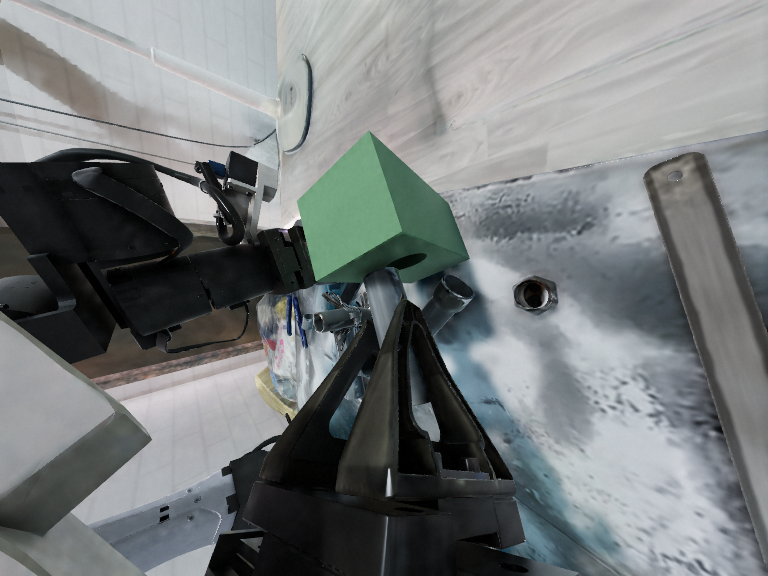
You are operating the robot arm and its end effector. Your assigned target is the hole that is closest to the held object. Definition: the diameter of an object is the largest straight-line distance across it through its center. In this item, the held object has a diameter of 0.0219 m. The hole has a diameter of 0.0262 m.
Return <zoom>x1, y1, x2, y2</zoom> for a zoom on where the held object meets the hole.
<zoom>320, 190, 520, 390</zoom>
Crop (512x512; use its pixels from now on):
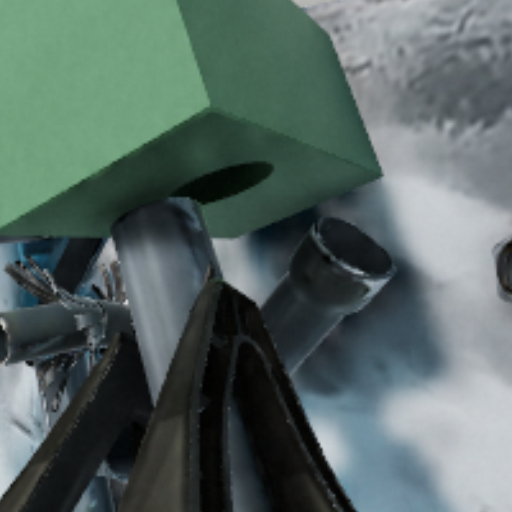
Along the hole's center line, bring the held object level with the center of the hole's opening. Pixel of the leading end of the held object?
(152, 205)
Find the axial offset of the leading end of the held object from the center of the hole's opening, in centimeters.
0.3 cm
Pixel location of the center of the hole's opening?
(219, 186)
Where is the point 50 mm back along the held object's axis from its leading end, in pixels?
(215, 434)
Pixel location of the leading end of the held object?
(155, 216)
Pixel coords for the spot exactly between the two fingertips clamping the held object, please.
(181, 320)
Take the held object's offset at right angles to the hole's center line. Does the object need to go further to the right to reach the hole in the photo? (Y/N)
Y
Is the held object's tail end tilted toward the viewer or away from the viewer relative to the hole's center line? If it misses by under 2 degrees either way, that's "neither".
Toward
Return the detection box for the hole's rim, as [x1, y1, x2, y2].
[166, 162, 273, 207]
